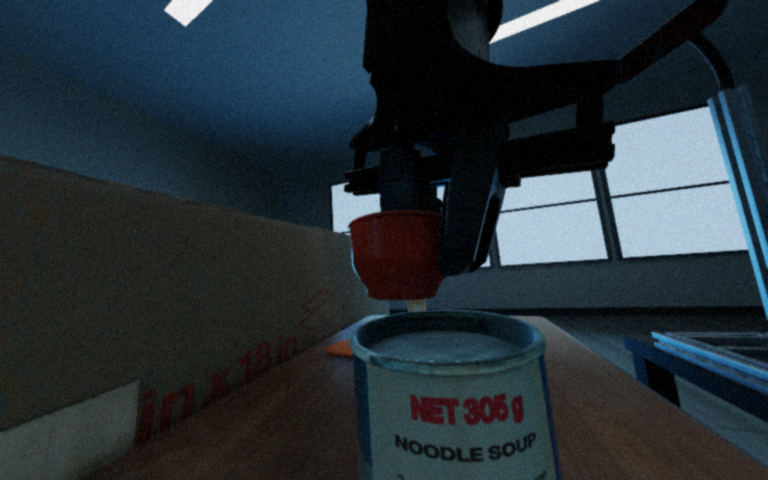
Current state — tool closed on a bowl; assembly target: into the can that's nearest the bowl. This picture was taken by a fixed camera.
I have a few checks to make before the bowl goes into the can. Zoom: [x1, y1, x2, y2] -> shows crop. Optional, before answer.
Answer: [260, 60, 640, 440]
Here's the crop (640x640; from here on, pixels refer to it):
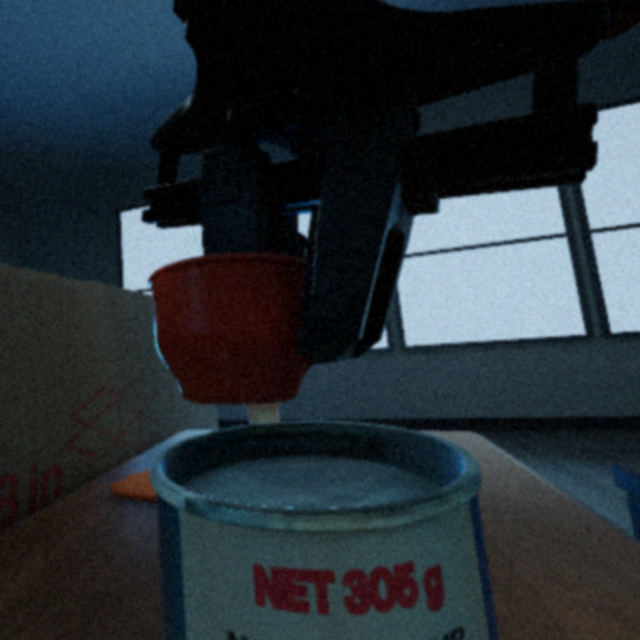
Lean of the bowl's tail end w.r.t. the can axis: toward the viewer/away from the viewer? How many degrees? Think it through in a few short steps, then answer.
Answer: If it were straight, the bowl would be seen about 82° from end-on
It's seen about 87° from end-on
Its tail end leans 87 - 82 = 5° away from the viewer, so its leading end points toward the viewer
Answer: Away, 5°
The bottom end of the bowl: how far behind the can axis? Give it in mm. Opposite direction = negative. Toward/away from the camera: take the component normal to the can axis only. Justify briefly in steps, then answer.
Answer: Leading end at (239,402), can at (299,449)
Gap along the axis ≈ 9.1 mm
Pushed straight in, it lands at (242,439)
Its miss has a component of 12.4 px away from the viewer
Scale that way ≈ 1.08 px/mm
Offset = 12.4 / 1.08 = 11.5 mm
Answer: 11.5
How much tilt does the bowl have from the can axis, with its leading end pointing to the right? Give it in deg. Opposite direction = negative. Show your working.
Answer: Leading end at (239,402)
30 mm back along its center line: (236,287)
If it were straight, that would be at (230,285)
The difference has a component of 5.1 px to the right
At about 3.75 px/mm, that's 5.1 / 3.75 = 1.4 mm
Its tail end leans asin(1.4 / 30) = 3° that way, so its leading end points to the left
Answer: -3
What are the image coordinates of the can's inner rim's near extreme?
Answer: (321,506)
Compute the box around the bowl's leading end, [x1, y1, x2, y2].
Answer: [183, 399, 297, 405]
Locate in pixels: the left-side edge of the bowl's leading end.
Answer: (184,402)
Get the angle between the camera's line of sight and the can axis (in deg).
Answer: 75°
